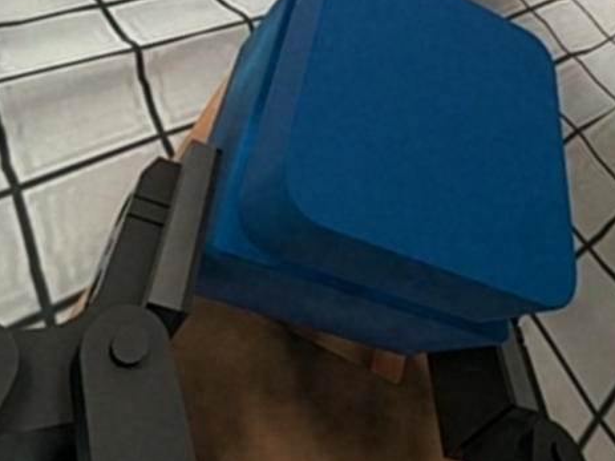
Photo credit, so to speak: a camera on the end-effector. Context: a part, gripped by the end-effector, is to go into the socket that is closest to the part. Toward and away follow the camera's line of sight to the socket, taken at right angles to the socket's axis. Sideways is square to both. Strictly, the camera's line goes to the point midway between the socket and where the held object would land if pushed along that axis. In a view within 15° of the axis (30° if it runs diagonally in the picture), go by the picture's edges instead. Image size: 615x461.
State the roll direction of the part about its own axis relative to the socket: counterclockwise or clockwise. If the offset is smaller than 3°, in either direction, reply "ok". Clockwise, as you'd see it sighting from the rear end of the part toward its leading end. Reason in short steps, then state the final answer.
Across its leading end, its midline runs from (205, 144) to (417, 224)
Matched to the socket, that would run from (216, 122) to (413, 247)
So it's rolled about 12° counterclockwise
Final answer: counterclockwise
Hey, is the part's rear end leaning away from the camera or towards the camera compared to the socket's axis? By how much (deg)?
towards, 3°
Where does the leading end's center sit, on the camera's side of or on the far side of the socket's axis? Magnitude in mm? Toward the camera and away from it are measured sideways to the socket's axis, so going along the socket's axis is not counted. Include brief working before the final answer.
Leading end at (317, 186), socket at (324, 208)
Gap along the axis ≈ 15.7 mm
Pushed straight in, it lands at (299, 212)
Its miss has a component of 18.6 px towards the camera
Scale that way ≈ 3.24 px/mm
Offset = 18.6 / 3.24 = 5.7 mm
Final answer: camera's side, 5.7 mm
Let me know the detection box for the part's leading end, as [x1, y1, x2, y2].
[155, 42, 424, 357]
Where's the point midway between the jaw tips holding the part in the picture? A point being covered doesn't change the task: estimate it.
(329, 224)
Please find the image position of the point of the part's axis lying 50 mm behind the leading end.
(428, 118)
